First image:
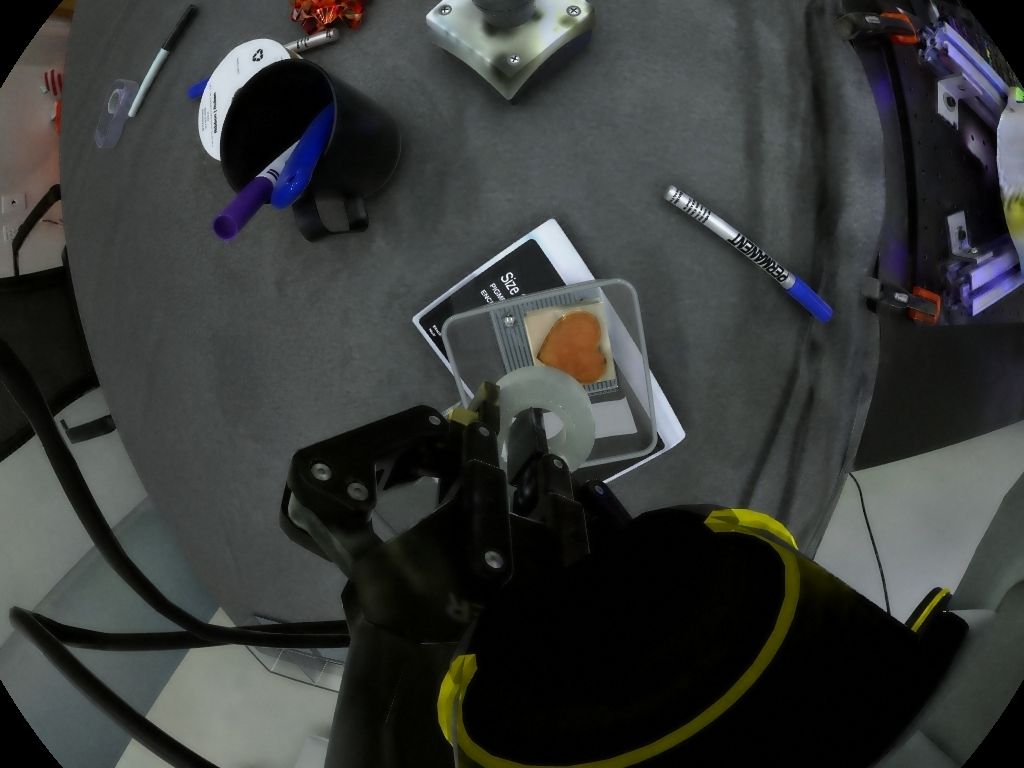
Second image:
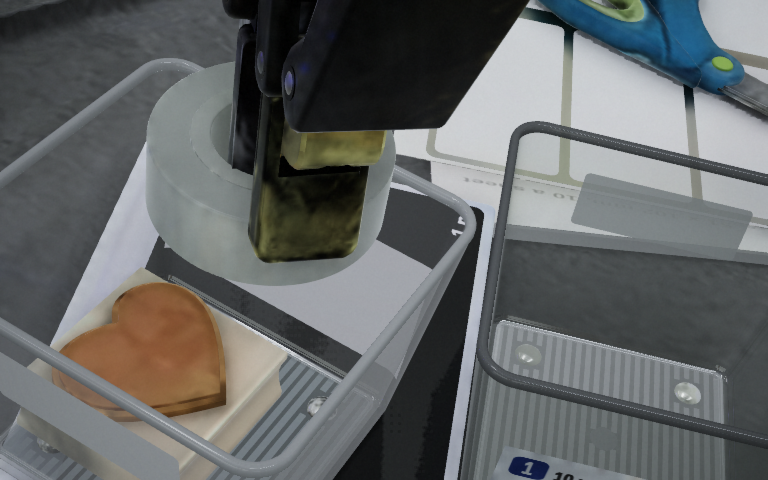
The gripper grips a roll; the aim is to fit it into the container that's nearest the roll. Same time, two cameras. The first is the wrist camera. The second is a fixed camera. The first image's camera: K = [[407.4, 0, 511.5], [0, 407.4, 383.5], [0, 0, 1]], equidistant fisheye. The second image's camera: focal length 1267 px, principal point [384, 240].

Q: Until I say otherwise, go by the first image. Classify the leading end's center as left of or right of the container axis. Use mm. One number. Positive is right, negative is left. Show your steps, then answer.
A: Leading end at [538, 416], container at [554, 390]
Gap along the axis ≈ 11.6 mm
Pushed straight in, it lands at [539, 406]
Its miss has a component of 14.5 px left
Scale that way ≈ 1.93 px/mm
Offset = 14.5 / 1.93 = 7.5 mm
Answer: -7.5

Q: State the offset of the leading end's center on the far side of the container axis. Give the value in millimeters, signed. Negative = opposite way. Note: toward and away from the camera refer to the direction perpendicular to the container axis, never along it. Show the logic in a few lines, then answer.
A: The first image: leading end at [538, 416], container at [554, 390]
The second image: leading end at [266, 198], container at [208, 232]
Let g be the gap along the axis, d the offset away from the first image's camera, and s the offset to the right in the first image
s ≈ -7.5 mm
In the first image it looks 13.1 mm out along the axis: 0.39 g + 0.92 d + 0.04 s = 13.1
In the second image it looks 8.8 mm out along the axis: 0.71 g + 0.47 d + 0.53 s = 8.8
Solving: g = 11.6 mm, d = 9.6 mm
Answer: 9.6
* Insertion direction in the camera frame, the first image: [0.10, -0.38, 0.92]
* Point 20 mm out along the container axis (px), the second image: [213, 169]
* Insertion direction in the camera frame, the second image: [-0.16, 0.70, 0.70]
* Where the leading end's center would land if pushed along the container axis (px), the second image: [261, 234]
